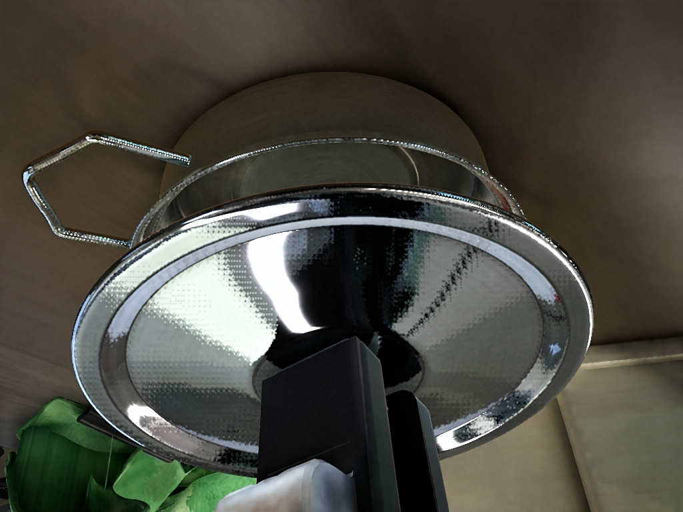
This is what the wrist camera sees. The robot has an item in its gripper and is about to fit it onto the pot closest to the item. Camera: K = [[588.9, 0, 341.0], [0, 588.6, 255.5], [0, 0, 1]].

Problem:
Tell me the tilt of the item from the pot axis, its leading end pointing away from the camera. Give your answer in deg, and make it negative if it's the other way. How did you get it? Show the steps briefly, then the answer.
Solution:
If it were straight, the item would be seen about 66° from end-on
It's seen about 58° from end-on
Its tail end leans 66 - 58 = 8° closer to the camera, so its leading end points farther from the camera
=> 8
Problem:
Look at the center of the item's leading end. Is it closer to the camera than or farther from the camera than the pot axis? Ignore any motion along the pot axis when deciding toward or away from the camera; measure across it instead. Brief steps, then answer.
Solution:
Leading end at (338, 368), pot at (332, 281)
Gap along the axis ≈ 32.3 mm
Pushed straight on, it lands at (328, 238)
Its miss has a component of 43.1 px closer to the camera
Scale that way ≈ 2.33 px/mm
Offset = 43.1 / 2.33 = 18.5 mm
=> closer
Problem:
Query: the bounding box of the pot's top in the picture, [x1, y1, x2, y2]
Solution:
[128, 137, 529, 365]
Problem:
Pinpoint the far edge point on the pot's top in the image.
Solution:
(339, 364)
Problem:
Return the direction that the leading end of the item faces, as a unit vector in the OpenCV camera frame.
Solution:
[-0.08, -0.73, 0.68]
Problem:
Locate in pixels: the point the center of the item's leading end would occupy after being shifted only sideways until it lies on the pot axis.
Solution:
(342, 402)
